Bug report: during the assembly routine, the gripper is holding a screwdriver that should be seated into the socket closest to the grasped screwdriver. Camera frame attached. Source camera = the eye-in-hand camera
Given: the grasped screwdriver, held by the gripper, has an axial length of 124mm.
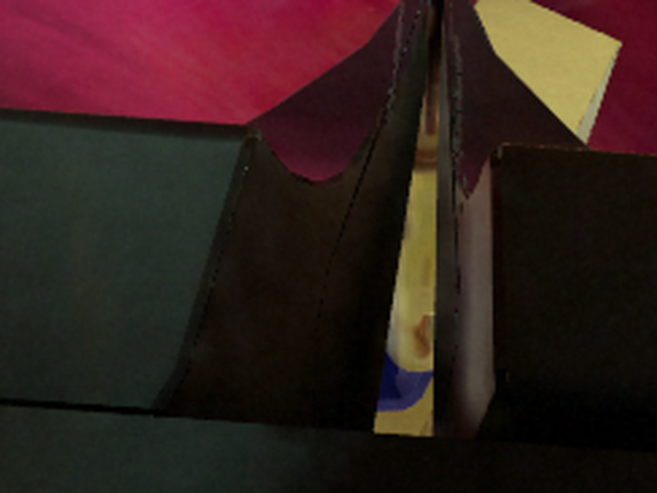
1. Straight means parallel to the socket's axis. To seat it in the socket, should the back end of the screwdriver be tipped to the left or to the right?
right
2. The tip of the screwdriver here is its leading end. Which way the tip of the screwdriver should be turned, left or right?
It should be turned to the left.
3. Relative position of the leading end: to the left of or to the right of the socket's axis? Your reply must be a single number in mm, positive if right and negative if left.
8.9
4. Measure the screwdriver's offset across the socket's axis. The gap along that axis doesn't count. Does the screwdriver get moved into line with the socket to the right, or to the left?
left
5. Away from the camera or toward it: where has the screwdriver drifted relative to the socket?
Away from it
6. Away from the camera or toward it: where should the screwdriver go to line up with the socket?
Toward it
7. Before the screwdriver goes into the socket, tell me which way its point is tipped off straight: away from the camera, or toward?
Toward
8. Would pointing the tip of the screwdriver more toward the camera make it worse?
Yes
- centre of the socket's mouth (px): (378, 345)
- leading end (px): (418, 338)
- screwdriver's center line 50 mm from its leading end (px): (426, 189)
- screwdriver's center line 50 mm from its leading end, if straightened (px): (448, 205)
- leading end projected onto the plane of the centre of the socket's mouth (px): (417, 342)
